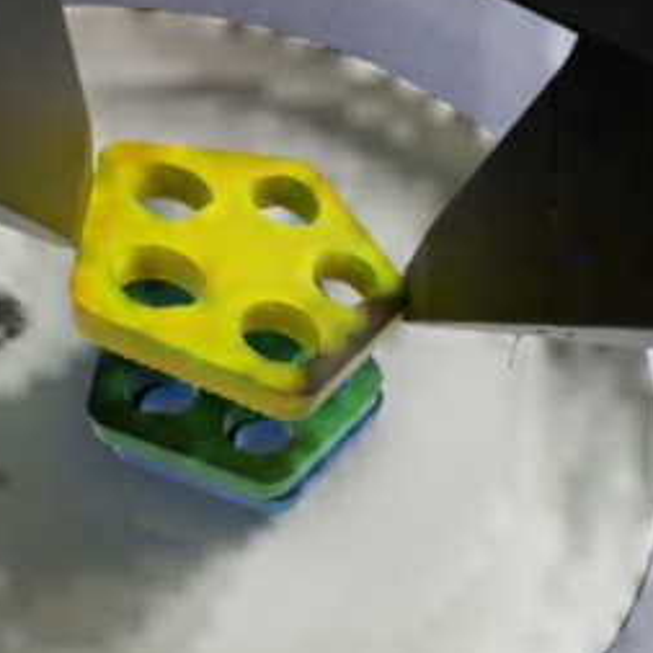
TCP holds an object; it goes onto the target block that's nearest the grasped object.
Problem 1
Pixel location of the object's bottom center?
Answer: (244, 285)
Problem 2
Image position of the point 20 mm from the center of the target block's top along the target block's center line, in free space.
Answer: (241, 294)
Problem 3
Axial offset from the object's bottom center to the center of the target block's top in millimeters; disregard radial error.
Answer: 18.3 mm
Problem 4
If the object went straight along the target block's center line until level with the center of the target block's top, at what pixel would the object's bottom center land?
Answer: (244, 343)
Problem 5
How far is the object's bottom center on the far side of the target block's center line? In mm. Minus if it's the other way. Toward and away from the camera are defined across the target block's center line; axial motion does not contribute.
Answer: 3.3
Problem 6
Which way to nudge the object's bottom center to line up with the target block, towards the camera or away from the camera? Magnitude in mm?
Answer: towards, 3.3 mm
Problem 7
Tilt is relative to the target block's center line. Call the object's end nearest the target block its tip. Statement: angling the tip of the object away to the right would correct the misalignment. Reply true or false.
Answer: true
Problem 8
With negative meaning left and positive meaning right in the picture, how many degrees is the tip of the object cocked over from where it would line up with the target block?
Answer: -8°
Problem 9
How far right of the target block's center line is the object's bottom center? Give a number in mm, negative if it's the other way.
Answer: 0.6
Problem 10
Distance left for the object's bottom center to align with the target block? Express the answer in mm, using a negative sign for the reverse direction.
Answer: 0.6
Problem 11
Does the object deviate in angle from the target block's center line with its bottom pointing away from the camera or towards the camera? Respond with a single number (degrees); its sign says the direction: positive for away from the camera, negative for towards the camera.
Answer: -3
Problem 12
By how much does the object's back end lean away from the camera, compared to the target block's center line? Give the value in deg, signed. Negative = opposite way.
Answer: 3
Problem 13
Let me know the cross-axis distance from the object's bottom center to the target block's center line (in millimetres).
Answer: 3.3 mm
